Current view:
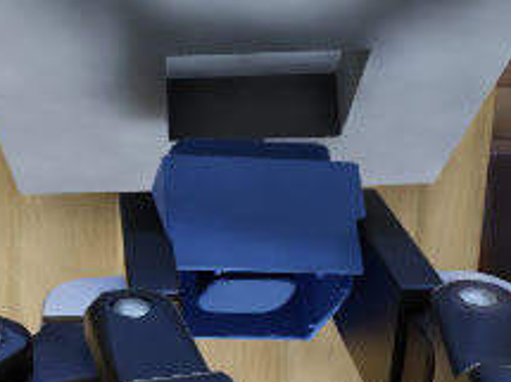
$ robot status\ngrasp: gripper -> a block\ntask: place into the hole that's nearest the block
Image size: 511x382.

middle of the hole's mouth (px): [260, 100]
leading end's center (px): [235, 178]
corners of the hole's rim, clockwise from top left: [165, 56], [371, 49], [340, 136], [168, 142]
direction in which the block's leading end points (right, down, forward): [-0.02, -0.91, 0.42]
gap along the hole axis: 15 mm
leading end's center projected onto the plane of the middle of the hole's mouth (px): [231, 102]
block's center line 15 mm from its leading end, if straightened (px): [238, 261]
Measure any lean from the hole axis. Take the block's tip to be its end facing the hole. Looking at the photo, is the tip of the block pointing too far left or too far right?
It's pointing too far left.
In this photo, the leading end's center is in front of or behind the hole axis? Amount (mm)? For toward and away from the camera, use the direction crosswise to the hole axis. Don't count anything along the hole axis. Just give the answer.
0 mm
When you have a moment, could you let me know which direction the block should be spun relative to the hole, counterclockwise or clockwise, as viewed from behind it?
Counterclockwise
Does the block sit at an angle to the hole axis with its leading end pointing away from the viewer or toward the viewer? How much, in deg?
6 degrees away
